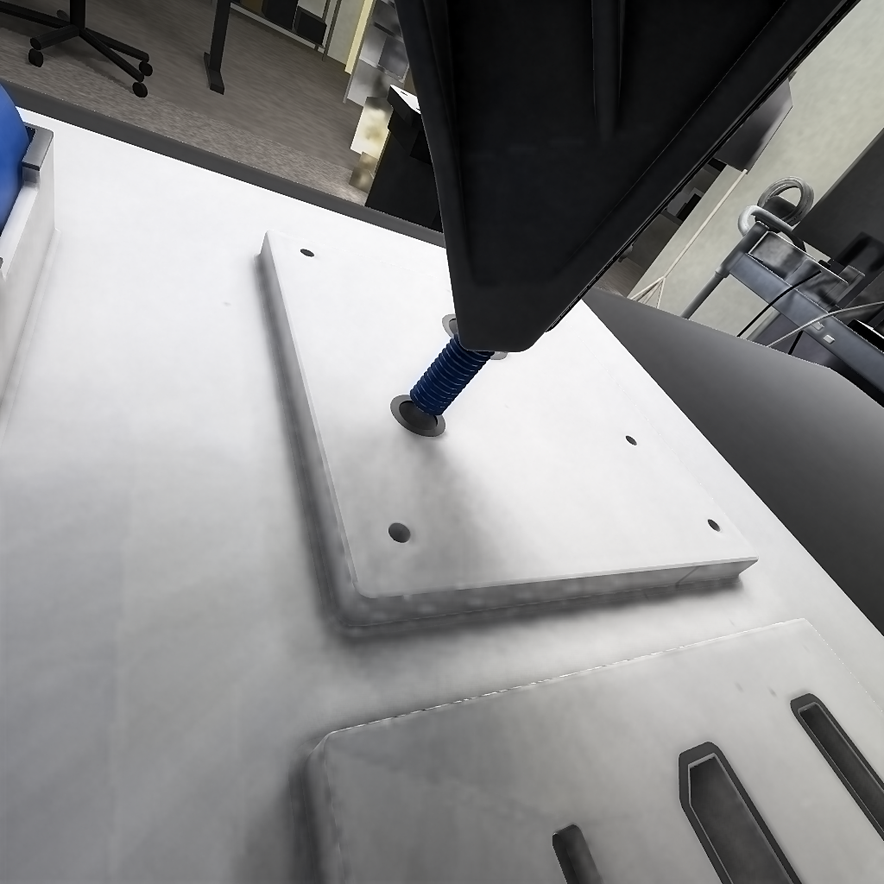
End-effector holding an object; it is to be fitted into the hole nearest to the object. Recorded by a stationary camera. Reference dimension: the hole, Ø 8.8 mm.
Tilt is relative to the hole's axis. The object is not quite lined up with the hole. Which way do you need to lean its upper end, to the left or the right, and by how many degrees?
To the left, 8.6°

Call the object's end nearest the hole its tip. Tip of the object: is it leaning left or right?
Left.
